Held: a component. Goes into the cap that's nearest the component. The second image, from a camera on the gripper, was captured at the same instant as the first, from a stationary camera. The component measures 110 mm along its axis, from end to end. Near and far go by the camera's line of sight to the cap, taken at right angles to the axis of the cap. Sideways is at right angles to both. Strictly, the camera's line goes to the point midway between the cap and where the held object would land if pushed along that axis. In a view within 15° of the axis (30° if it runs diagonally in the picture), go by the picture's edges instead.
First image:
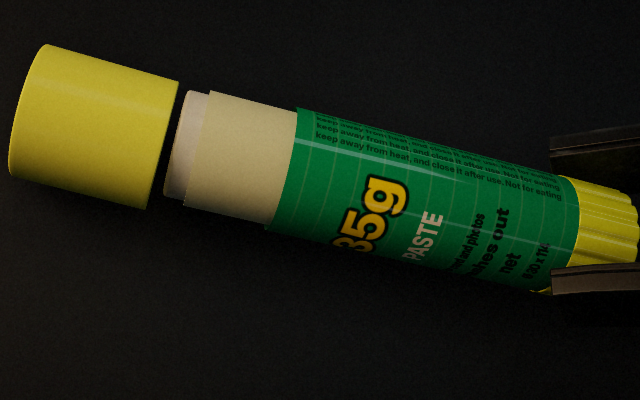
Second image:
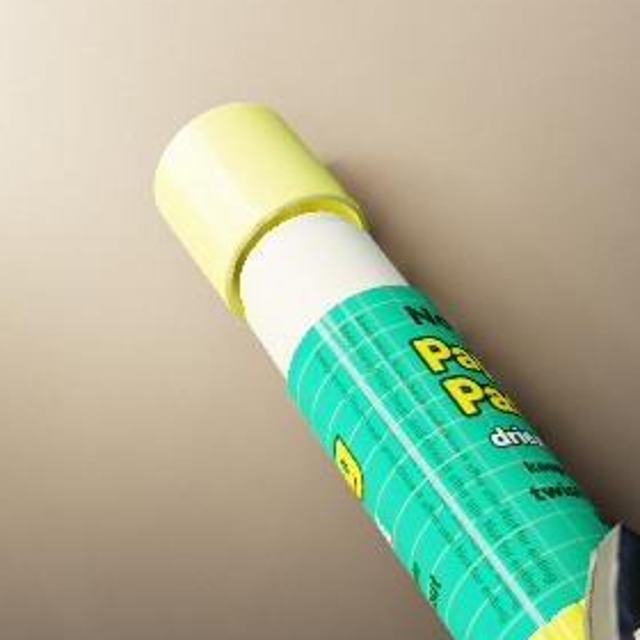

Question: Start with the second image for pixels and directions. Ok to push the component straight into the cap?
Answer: No. Swing the component's rear end 2.7 degrees to the far side, pivoting on its leading end. Shift the component 1.9 mm to the far side. Then guide it straight in.
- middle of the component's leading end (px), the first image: (174, 142)
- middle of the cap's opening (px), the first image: (162, 146)
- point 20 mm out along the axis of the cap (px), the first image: (246, 168)
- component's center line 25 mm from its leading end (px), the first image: (281, 168)
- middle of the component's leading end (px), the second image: (300, 267)
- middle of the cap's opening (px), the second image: (298, 263)
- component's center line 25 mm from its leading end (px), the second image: (365, 355)
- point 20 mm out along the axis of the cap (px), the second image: (354, 333)
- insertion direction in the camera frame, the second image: [-0.54, -0.72, 0.43]
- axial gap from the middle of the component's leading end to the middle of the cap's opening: 2.5 mm
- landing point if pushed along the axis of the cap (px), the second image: (293, 259)
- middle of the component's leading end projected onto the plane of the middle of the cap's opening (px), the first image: (164, 139)
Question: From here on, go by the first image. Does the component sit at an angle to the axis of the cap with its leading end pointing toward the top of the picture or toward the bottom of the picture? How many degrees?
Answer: 1.5 degrees down
